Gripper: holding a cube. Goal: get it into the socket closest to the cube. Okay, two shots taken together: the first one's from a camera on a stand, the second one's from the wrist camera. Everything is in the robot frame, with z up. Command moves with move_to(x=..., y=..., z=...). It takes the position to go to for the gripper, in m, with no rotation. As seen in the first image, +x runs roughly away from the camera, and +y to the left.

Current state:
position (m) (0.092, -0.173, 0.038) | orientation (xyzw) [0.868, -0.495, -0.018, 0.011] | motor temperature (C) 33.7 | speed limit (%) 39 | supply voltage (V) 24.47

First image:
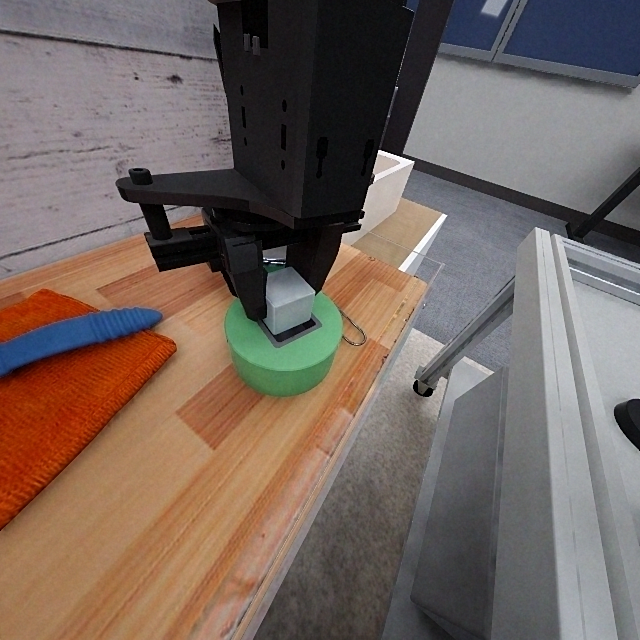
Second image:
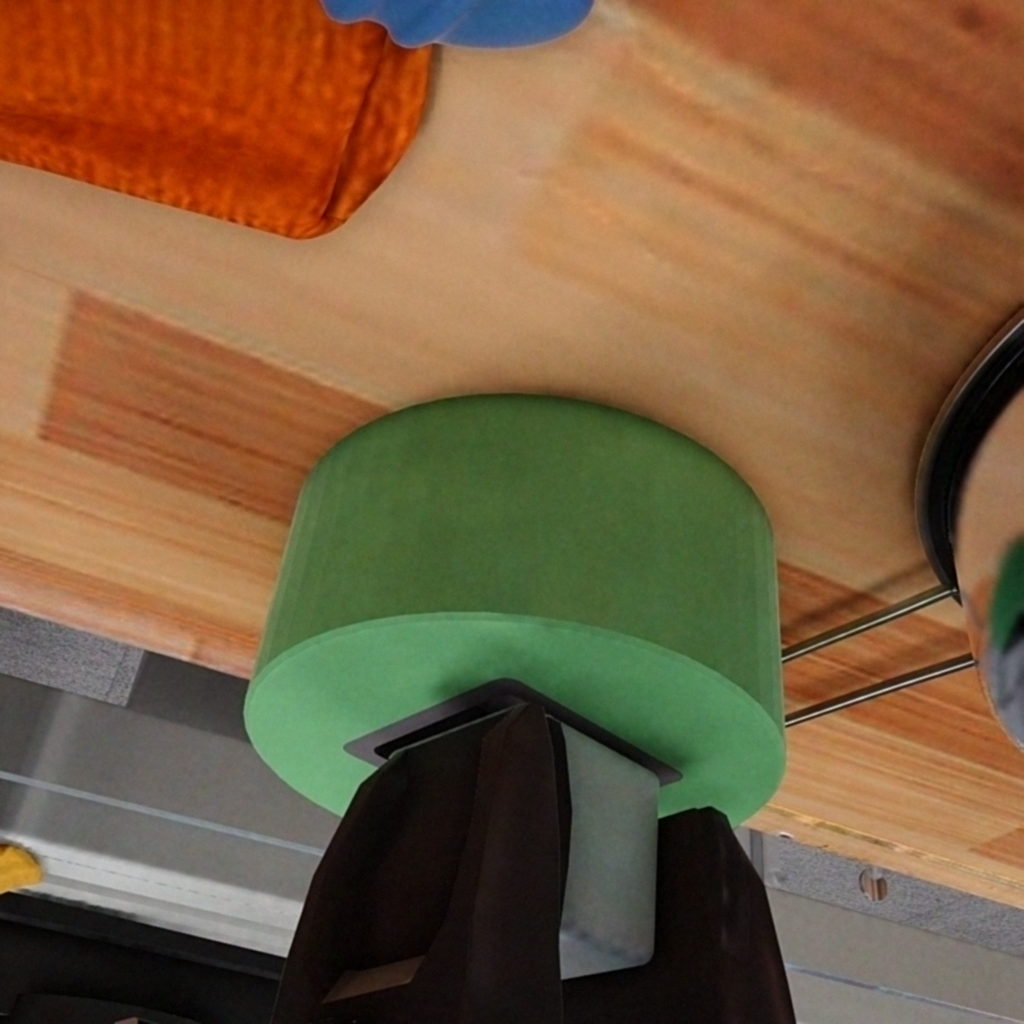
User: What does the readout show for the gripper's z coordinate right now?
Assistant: 0.038 m

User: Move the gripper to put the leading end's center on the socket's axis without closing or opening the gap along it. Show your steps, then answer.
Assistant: Now at (0.092, -0.173, 0.038)
Move by (-0.002, -0.002, 0.000)
x: 0.092 - 0.002 = 0.090
y: -0.173 - 0.002 = -0.175
z: 0.038 + 0.000 = 0.038
Final answer: move_to(x=0.090, y=-0.175, z=0.038)
